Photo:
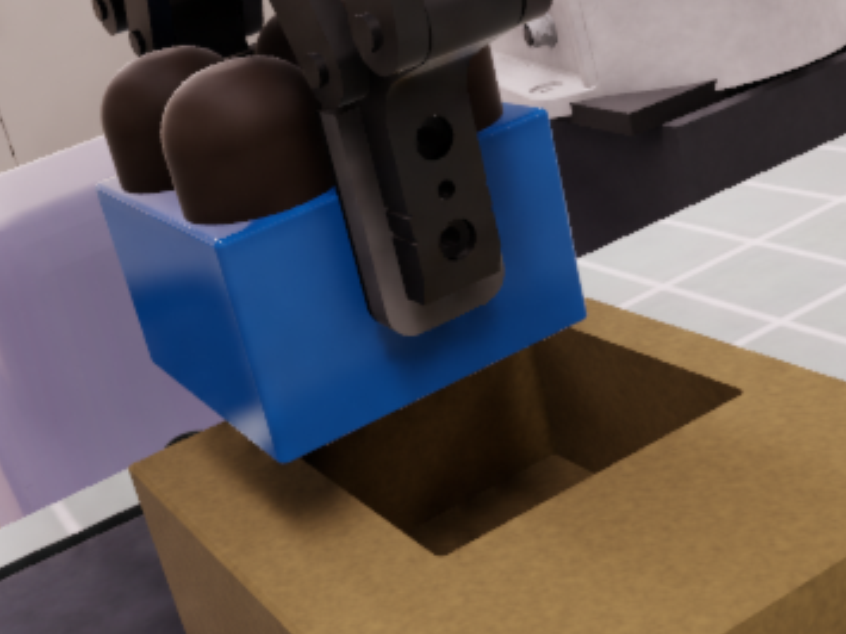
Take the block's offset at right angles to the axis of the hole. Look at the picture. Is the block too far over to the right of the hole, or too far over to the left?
left

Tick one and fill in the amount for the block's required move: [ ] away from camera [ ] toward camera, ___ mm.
Toward camera, 6.2 mm

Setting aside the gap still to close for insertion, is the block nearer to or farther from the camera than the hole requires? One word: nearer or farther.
farther
